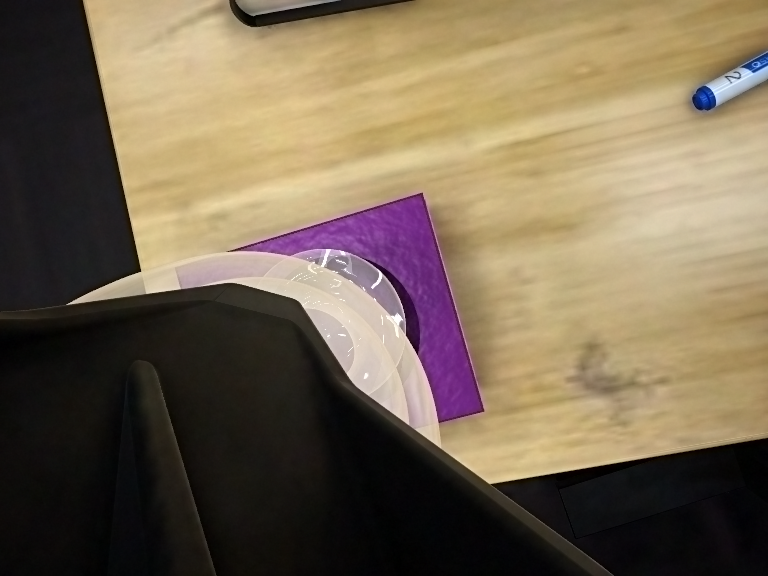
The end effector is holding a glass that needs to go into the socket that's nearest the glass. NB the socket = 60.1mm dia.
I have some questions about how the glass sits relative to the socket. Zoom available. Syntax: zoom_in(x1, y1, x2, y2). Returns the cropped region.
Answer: zoom_in(110, 160, 480, 530)
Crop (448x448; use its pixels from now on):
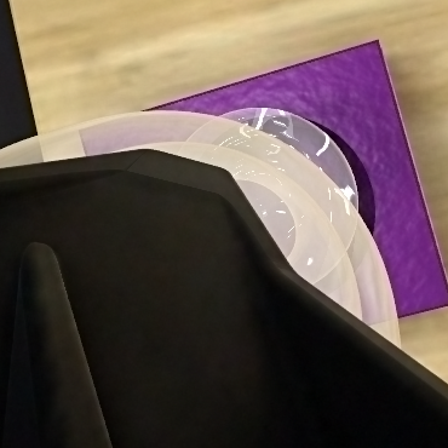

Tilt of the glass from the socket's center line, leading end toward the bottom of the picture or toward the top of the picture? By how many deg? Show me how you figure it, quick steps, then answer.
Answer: Leading end at [263, 201]
10 mm back along its center line: [255, 212]
If it were straight, that would be at [255, 205]
The difference has a component of 7.1 px toward the bottom of the picture
At about 3.49 px/mm, that's 7.1 / 3.49 = 2.0 mm
Its tail end leans asin(2.0 / 10) = 12° that way, so its leading end points toward the top of the picture
So: up, 12°

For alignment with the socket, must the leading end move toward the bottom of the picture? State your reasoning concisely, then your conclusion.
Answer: Leading end at [263, 201], socket at [278, 211]
Gap along the axis ≈ 8.5 mm
Pushed straight in, it lands at [269, 199]
Its miss has a component of 12.1 px toward the top of the picture
Scale that way ≈ 3.2 px/mm
Offset = 12.1 / 3.2 = 3.8 mm
So: yes

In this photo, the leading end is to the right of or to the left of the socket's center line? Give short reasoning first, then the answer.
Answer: Leading end at [263, 201], socket at [278, 211]
Gap along the axis ≈ 8.5 mm
Pushed straight in, it lands at [269, 199]
Its miss has a component of 9.7 px to the left
Scale that way ≈ 3.16 px/mm
Offset = 9.7 / 3.16 = 3.1 mm
So: left
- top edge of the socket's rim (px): [278, 114]
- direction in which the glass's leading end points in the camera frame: [0.11, -0.23, 0.97]
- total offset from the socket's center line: 4.9 mm
